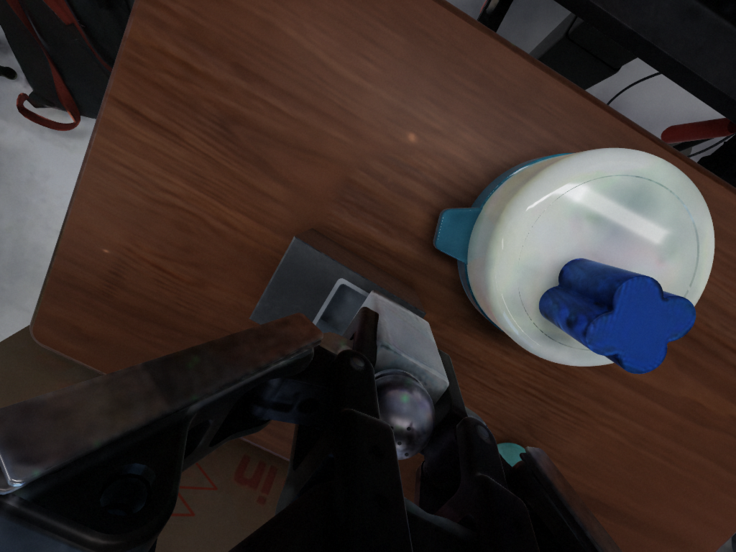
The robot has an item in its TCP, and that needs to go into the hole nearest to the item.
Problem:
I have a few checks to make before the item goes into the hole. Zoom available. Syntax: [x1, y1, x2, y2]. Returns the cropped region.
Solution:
[190, 222, 520, 552]
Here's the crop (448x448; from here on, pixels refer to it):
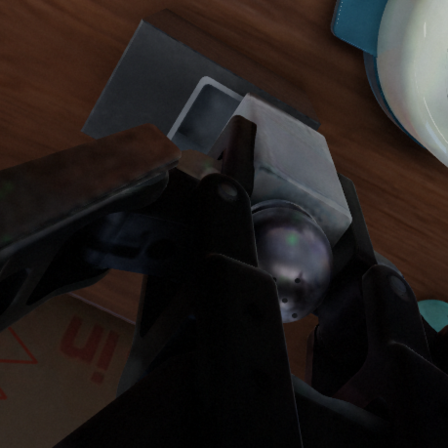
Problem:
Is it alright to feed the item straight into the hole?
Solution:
No. Shift the item 16.1 mm left and 4.8 mm away from the camera. Then push it straight in.
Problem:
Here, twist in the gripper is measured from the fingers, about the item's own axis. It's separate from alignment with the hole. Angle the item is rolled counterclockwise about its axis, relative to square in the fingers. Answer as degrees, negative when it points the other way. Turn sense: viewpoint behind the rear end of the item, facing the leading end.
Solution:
-1
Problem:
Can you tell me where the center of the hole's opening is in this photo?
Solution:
(222, 142)
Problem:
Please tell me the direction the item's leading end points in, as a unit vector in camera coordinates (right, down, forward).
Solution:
[-0.01, -0.22, 0.98]
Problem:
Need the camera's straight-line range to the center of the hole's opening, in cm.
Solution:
18.8 cm
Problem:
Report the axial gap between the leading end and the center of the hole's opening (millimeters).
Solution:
17.5 mm
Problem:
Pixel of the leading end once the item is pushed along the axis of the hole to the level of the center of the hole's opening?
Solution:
(261, 133)
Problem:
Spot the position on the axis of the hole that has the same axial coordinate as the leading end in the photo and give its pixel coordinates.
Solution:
(219, 159)
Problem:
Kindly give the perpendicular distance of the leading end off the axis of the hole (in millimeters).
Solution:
16.8 mm
